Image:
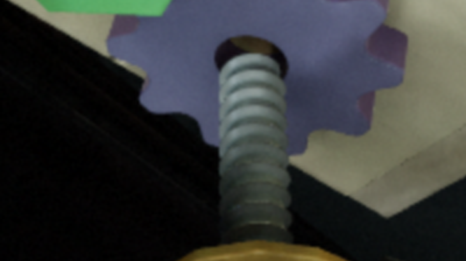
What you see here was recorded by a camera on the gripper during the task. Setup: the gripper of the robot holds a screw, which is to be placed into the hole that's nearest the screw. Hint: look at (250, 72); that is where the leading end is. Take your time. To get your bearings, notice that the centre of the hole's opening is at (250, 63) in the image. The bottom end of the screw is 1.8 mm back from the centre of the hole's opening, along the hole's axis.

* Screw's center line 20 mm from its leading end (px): (252, 160)
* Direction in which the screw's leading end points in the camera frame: [0.01, -0.84, 0.55]
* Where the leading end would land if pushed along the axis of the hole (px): (251, 65)
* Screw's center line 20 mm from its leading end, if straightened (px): (229, 160)

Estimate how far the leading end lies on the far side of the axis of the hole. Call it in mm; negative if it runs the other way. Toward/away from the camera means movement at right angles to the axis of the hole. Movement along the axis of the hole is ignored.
0.4

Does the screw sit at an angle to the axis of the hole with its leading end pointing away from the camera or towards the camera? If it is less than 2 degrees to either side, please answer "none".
Away

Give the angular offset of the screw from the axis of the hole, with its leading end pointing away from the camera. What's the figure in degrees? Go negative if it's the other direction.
3

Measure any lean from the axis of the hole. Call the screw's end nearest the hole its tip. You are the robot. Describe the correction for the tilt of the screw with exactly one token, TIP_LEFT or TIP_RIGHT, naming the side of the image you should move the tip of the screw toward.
TIP_RIGHT
